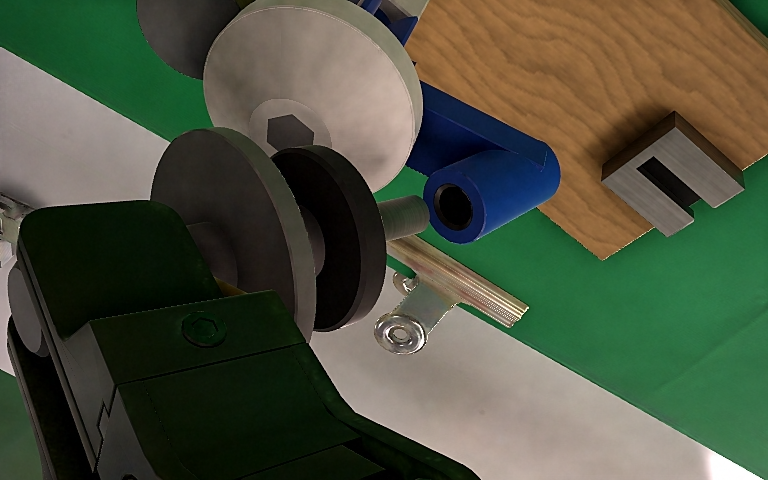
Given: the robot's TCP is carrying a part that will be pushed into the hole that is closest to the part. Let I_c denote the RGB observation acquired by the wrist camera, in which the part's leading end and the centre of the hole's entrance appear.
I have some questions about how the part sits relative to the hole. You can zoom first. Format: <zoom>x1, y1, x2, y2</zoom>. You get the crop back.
<zoom>280, 120, 490, 330</zoom>
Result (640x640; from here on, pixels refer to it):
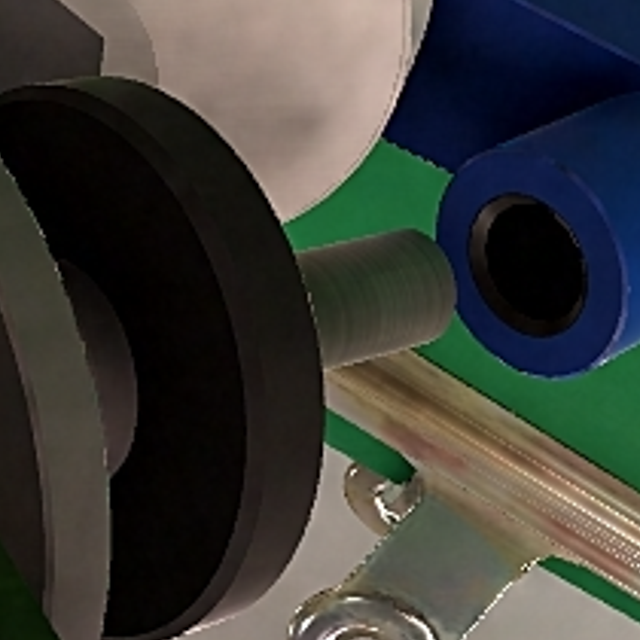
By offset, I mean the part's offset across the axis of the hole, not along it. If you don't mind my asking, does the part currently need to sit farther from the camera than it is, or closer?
closer
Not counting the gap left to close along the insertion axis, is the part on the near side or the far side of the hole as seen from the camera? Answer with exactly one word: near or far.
far
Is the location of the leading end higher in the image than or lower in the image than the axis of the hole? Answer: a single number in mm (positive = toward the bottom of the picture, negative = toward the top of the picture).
-2
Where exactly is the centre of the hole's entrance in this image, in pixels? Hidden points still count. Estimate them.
[527, 264]
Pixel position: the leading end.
[420, 284]
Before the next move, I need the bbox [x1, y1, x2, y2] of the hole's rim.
[477, 205, 578, 323]
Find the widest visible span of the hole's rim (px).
125 px
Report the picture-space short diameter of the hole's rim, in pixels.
93 px
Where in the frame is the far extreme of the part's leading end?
[384, 303]
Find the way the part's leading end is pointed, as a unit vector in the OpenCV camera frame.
[0.72, -0.19, 0.67]
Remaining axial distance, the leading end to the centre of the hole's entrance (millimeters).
8 mm
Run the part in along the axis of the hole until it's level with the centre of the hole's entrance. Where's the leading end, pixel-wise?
[488, 249]
